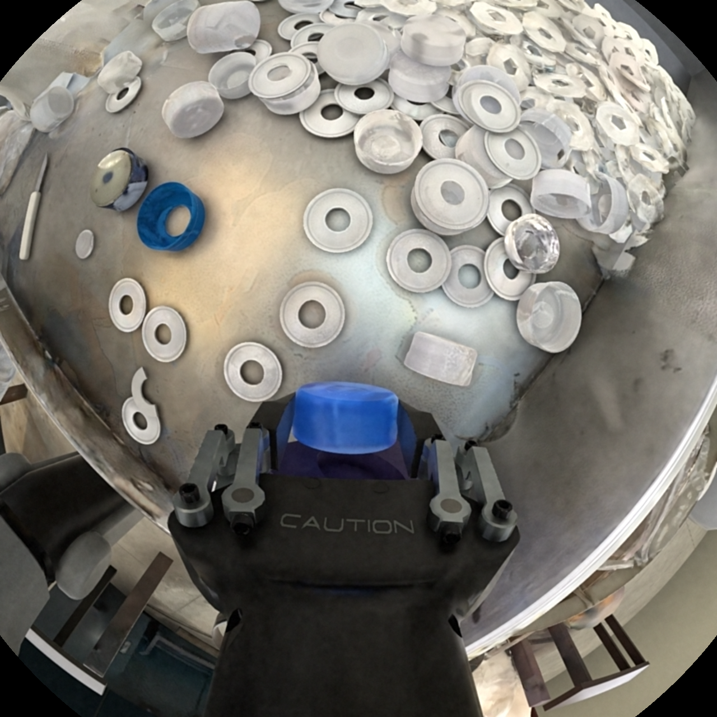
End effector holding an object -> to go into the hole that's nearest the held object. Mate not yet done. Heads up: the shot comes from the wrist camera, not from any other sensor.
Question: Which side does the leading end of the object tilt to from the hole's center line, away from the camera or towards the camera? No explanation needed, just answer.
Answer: Towards

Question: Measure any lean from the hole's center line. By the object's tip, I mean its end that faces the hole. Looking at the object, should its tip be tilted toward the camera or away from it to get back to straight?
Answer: away

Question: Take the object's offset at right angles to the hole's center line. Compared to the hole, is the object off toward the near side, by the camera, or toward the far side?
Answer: Toward the near side, 12 mm.

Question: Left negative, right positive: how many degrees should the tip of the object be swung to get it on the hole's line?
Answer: -17°

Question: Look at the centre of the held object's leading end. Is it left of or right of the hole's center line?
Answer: Left

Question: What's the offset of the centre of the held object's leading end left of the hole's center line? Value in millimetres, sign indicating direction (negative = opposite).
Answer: +19

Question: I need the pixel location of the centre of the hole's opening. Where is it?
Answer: (363, 471)

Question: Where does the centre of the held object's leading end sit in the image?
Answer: (344, 433)

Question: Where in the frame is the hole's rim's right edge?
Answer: (408, 488)

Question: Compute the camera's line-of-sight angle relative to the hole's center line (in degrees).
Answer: 62

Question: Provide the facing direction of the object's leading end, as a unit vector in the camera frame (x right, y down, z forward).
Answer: [-0.08, 0.99, 0.09]

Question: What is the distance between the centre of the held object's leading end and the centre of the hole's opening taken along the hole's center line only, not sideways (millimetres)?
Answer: 24

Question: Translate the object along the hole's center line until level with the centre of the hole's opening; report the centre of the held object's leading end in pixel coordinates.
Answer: (330, 467)
